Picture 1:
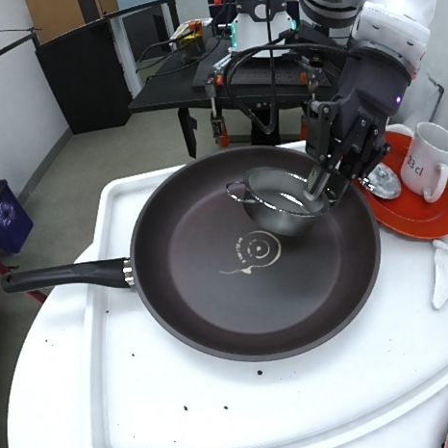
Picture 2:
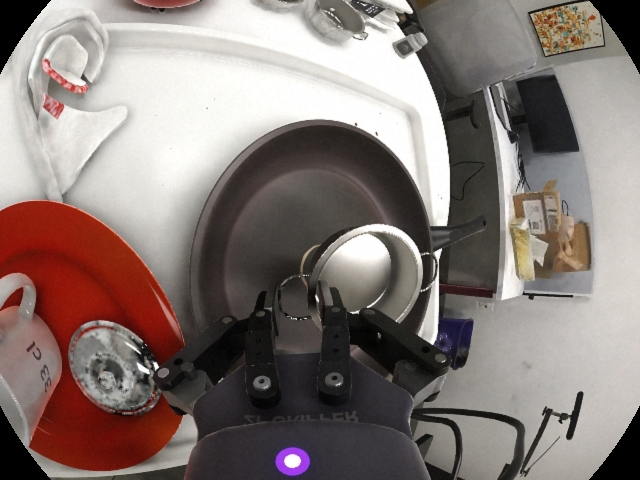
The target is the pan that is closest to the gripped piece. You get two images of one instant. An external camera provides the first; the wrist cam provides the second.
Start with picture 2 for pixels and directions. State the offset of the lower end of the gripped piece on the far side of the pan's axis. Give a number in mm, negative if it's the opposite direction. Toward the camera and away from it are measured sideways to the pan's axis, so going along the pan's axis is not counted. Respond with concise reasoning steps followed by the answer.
Picture 2: leading end at [354, 274], pan at [358, 275]
Picture 1: leading end at [278, 212], pan at [254, 224]
Let g be the gap along the axis, d the offset away from picture 2's camera, and s the offset downward in picture 2
s ≈ 0.0 mm
In picture 2 it looks -3.6 mm out along the axis: 0.71 g + 0.7 d = -3.6
In picture 1 it looks 26.9 mm across the axis (right is positive): -1.0 d + 0.03 s = 26.9
Solving: g = 21.5 mm, d = -26.9 mm
So: -26.9
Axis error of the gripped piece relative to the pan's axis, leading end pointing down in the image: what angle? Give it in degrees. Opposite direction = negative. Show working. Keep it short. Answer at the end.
Leading end at [354, 274]
30 mm back along its center line: [370, 288]
If it were straight, that would be at [381, 278]
The difference has a component of 11.4 px down in the image
At about 1.32 px/mm, that's 11.4 / 1.32 = 8.6 mm
Its back end leans asin(8.6 / 30) = 17° that way, so its leading end points up in the image
So: -17
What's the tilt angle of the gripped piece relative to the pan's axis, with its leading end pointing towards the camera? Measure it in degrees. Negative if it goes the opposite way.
-17
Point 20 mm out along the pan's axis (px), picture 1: [254, 214]
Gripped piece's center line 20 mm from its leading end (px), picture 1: [284, 197]
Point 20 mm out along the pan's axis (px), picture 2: [373, 277]
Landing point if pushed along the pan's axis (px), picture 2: [338, 272]
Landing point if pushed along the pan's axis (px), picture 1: [277, 224]
